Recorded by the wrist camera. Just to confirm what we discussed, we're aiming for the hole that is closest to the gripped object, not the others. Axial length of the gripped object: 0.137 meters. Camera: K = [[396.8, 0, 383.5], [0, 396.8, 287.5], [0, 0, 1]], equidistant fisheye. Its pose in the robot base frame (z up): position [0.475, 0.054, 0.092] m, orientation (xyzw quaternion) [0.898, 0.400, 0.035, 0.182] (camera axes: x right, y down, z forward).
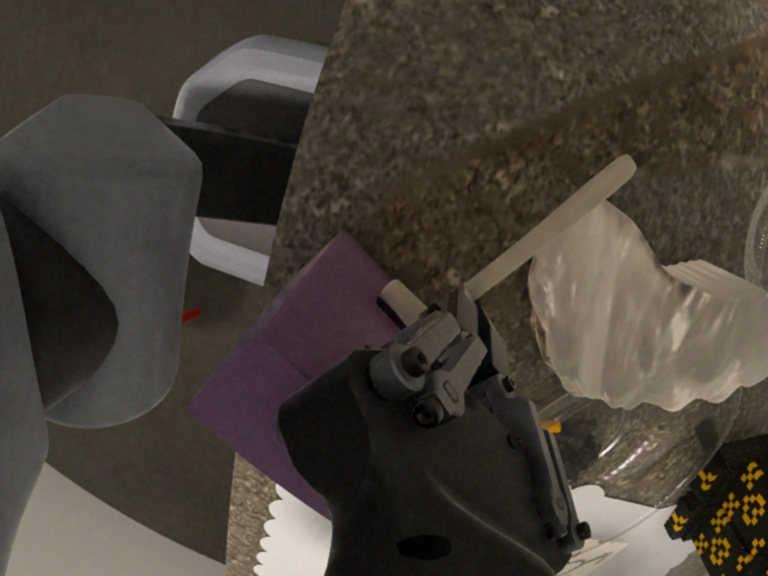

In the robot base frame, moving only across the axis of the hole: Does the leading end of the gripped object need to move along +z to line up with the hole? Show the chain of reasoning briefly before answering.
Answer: Move toward the bottom of the picture ≈ 0.0 mm, along [0.93, 0.00, 0.36]
Move to the far side ≈ 10.7 mm, along [0.36, 0.00, -0.93]
z: 0.0 × 0.36 + 10.7 × -0.93 = -10.0 mm
So: No
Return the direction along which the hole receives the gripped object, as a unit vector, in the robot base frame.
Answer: [0.00, -1.00, 0.00]
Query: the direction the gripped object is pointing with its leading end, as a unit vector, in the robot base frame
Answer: [-0.02, -1.00, 0.00]
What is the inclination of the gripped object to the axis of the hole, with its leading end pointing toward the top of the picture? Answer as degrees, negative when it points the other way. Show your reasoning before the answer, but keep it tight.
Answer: Leading end at (414, 334)
50 mm back along its center line: (496, 272)
If it were straight, that would be at (495, 270)
The difference has a component of 1.8 px toward the bottom of the picture
At about 2.15 px/mm, that's 1.8 / 2.15 = 0.8 mm
Its tail end leans asin(0.8 / 50) = 1° that way, so its leading end points toward the top of the picture
So: 1
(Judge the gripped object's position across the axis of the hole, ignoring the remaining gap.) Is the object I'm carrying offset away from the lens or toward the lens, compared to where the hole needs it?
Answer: It's offset toward the lens.
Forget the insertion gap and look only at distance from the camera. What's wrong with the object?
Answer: Too close to the camera.
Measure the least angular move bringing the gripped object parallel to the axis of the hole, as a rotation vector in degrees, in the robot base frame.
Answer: [0, 0, 1]
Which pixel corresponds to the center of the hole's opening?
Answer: (412, 335)
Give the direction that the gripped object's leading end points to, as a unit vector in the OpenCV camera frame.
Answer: [-0.74, 0.60, 0.29]
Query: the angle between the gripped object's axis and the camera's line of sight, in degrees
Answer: 72°
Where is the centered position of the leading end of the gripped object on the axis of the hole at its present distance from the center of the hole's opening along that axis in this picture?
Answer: (419, 330)
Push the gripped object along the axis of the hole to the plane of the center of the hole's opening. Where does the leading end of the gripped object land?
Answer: (407, 339)
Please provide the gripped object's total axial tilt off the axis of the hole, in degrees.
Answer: 1°
